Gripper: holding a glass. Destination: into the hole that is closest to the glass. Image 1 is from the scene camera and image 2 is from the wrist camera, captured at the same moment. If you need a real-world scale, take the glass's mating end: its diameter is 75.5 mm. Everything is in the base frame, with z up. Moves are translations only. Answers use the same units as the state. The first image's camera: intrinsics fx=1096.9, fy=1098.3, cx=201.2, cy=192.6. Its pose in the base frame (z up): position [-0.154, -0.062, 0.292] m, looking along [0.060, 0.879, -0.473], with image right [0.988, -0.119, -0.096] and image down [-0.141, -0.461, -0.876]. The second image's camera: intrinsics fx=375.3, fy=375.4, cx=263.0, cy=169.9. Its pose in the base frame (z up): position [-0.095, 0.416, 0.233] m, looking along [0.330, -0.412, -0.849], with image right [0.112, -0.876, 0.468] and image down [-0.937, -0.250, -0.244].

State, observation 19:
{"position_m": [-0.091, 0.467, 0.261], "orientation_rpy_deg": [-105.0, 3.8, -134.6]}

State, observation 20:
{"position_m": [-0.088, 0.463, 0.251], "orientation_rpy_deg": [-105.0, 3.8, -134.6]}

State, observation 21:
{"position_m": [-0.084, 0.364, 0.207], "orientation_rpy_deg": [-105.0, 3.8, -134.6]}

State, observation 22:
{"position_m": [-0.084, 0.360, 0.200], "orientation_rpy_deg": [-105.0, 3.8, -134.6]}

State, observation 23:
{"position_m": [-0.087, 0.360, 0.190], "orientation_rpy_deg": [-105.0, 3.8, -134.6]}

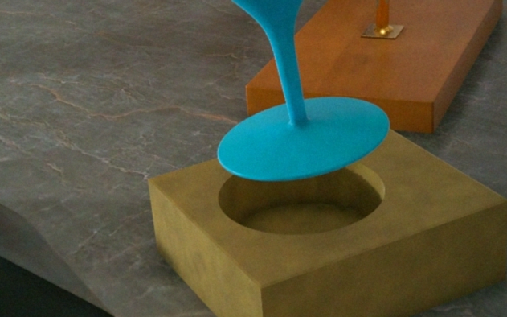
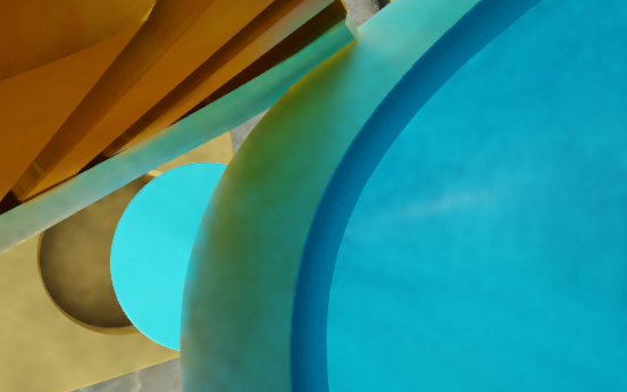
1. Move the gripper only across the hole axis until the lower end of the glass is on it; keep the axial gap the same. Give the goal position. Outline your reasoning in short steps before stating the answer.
Now at [-0.087, 0.360, 0.190]
Move by [0.002, 0.024, 0.000]
x: -0.087 + 0.002 = -0.085
y: 0.360 + 0.024 = 0.384
z: 0.190 + 0.000 = 0.190
So: [-0.085, 0.384, 0.190]
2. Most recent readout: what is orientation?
[-105.0, 3.8, -134.6]
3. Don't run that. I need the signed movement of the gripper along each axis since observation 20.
[0.001, -0.103, -0.061]
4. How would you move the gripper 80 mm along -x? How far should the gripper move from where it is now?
[-0.080, 0.000, 0.000]
